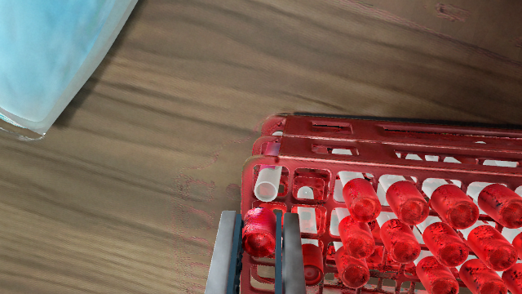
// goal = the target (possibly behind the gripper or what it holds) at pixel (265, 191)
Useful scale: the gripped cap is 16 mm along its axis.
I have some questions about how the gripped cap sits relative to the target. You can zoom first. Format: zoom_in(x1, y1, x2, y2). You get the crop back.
zoom_in(200, 170, 300, 270)
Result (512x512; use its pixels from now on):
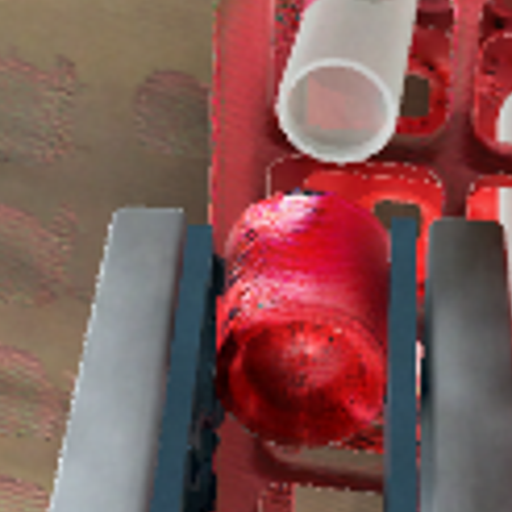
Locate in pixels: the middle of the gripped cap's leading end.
(309, 259)
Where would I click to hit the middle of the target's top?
(336, 111)
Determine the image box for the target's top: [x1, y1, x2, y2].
[275, 56, 398, 165]
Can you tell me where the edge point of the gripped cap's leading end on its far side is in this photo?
(292, 328)
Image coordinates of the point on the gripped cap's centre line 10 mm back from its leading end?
(304, 331)
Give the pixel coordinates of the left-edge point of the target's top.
(276, 96)
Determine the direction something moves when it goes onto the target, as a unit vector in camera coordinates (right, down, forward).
[0.13, -0.37, 0.92]
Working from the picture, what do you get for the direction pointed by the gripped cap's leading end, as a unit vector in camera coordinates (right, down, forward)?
[0.04, -0.40, 0.92]
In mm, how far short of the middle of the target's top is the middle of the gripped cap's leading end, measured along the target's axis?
18 mm
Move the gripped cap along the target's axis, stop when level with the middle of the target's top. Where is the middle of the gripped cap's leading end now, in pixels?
(335, 151)
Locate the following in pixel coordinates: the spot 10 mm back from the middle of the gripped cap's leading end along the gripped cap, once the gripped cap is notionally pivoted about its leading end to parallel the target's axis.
(293, 328)
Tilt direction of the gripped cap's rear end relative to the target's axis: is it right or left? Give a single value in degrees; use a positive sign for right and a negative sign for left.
6
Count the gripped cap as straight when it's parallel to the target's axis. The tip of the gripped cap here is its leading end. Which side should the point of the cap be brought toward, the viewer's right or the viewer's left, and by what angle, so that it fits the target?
The viewer's right, 6°
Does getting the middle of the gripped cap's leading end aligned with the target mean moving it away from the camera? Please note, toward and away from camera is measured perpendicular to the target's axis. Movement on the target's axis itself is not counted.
no
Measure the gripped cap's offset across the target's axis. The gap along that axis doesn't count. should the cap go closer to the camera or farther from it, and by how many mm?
closer to the camera, 4 mm
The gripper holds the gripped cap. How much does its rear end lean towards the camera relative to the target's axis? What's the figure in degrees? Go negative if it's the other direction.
0
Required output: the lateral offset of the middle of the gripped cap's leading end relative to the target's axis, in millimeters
4
